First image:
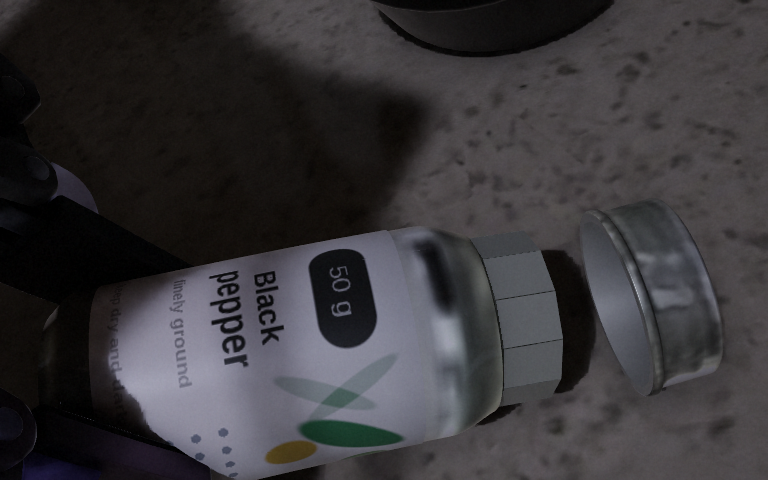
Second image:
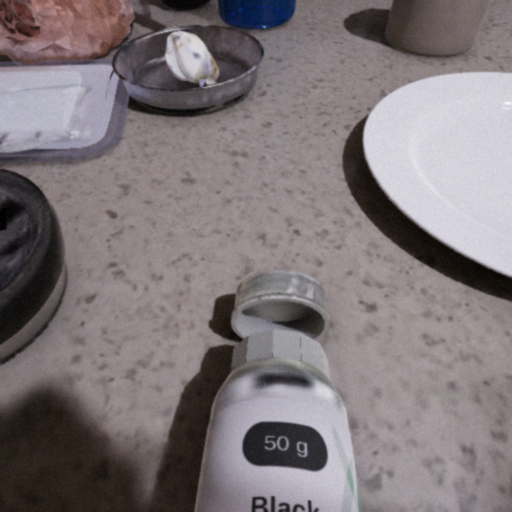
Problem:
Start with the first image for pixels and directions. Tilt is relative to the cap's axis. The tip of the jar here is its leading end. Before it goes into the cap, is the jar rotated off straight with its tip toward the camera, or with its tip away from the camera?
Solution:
It's rotated with its tip away from the camera.
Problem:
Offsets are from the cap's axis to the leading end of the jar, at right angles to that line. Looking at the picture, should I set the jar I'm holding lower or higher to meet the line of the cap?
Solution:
lower
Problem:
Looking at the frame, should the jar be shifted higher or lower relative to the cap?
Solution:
Lower
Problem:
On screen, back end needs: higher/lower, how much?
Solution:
Lower, 6.5°
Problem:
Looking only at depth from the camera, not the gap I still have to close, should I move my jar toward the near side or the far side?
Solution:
Toward the far side.
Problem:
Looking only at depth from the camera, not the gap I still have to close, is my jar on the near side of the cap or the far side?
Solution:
It's on the near side.
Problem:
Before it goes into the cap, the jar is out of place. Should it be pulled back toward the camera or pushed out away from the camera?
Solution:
Pushed out
